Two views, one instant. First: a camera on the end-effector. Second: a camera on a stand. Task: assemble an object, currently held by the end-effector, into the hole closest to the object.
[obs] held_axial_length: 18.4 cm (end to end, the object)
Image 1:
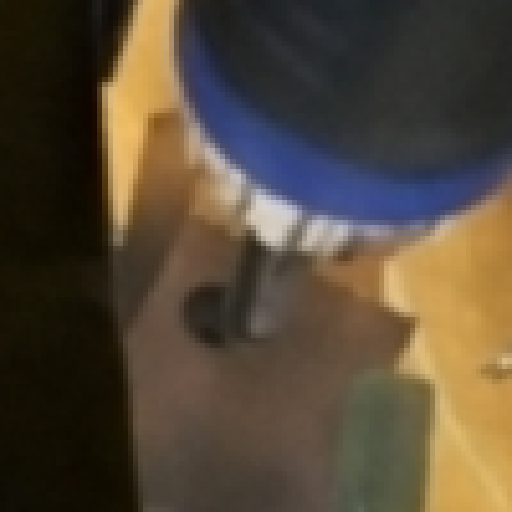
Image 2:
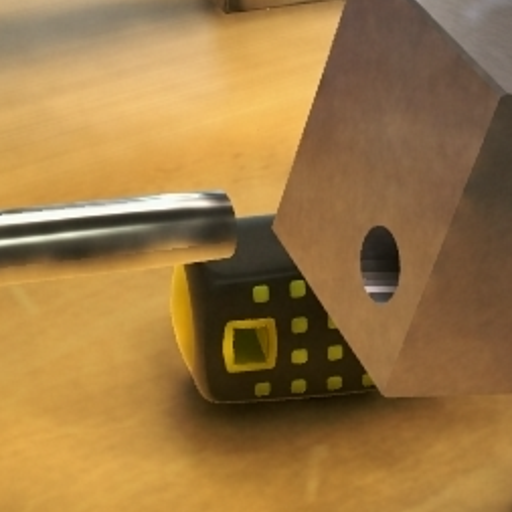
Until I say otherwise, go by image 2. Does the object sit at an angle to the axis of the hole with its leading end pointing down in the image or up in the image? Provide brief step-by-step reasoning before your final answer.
Leading end at (224, 224)
20 mm back along its center line: (52, 239)
If it were straight, that would be at (56, 219)
The difference has a component of 20.2 px down in the image
At about 9.24 px/mm, that's 20.2 / 9.24 = 2.2 mm
Its tail end leans asin(2.2 / 20) = 6° that way, so its leading end points up in the image
So: Up
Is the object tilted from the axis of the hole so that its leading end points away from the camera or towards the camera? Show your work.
If it were straight, the object would be seen about 65° from end-on
It's seen about 69° from end-on
Its tail end leans 69 - 65 = 4° away from the camera, so its leading end points towards the camera
So: Towards
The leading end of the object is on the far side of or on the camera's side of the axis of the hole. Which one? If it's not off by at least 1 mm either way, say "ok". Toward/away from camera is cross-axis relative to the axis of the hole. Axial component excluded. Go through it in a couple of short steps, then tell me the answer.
Leading end at (224, 224), hole at (379, 264)
Gap along the axis ≈ 18.7 mm
Pushed straight in, it lands at (366, 228)
Its miss has a component of 14.5 px away from the camera
Scale that way ≈ 4.35 px/mm
Offset = 14.5 / 4.35 = 3.3 mm
So: Far side
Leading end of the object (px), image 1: (253, 316)
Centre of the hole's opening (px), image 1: (214, 315)
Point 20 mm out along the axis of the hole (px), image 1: (224, 285)
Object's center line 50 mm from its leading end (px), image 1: (322, 161)
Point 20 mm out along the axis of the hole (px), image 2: (225, 261)
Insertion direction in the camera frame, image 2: [0.89, 0.02, 0.46]
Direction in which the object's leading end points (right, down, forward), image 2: [0.91, -0.09, 0.40]
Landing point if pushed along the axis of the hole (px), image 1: (242, 341)
